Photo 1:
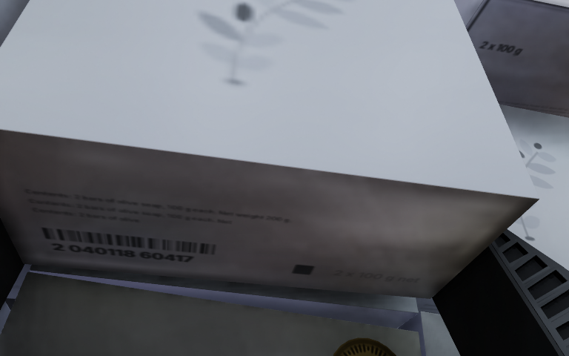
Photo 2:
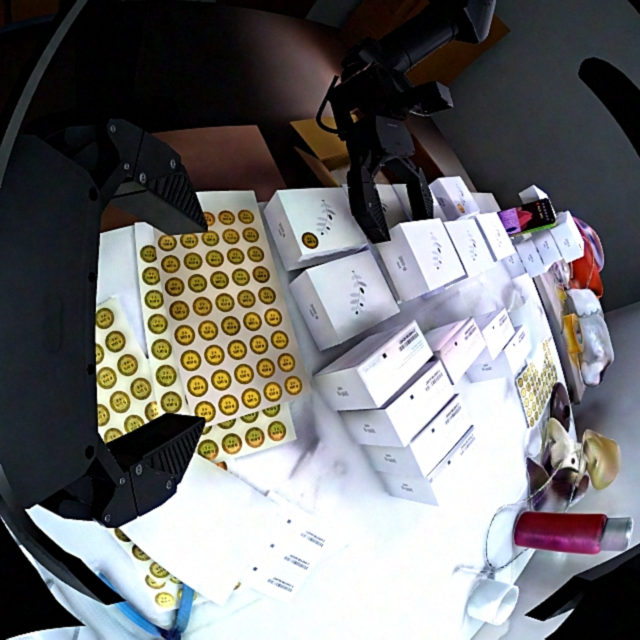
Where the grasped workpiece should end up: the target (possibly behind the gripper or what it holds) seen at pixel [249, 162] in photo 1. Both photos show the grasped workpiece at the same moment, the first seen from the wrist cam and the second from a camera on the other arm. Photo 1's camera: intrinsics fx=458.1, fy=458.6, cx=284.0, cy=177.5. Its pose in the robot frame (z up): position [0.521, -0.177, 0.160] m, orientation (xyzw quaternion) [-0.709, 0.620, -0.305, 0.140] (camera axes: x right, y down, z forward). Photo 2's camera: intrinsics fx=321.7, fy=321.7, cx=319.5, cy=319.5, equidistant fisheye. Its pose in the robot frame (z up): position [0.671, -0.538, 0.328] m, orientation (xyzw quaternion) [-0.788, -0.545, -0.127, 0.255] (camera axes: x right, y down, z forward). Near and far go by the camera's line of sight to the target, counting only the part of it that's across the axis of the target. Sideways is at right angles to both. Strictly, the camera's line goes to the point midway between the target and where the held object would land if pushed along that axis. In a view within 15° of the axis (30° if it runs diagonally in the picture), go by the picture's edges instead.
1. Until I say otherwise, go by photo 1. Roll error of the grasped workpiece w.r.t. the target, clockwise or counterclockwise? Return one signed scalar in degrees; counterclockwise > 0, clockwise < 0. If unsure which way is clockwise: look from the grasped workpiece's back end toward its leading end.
0.2
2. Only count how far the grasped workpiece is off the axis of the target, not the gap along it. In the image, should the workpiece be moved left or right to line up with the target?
Right
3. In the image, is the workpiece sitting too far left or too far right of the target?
Left
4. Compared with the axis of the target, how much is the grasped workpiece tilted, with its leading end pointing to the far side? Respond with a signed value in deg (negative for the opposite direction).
-1.1
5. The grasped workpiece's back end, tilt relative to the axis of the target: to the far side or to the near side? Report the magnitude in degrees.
Far side, 1.1°
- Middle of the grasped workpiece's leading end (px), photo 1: (249, 152)
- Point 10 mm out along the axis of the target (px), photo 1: (256, 142)
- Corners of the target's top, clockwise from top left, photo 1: (112, 40), (382, 97), (419, 314), (27, 271)
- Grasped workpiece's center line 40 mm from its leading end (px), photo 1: (272, 44)
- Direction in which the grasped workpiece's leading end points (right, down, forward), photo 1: [-0.20, 0.61, 0.77]
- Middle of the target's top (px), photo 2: (407, 265)
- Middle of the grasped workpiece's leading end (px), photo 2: (410, 263)
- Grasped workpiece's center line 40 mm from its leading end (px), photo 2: (432, 252)
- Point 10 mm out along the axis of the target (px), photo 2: (412, 262)
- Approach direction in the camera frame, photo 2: [-0.48, 0.26, 0.84]
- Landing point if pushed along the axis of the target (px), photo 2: (407, 265)
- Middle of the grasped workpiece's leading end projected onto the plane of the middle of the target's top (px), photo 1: (246, 161)
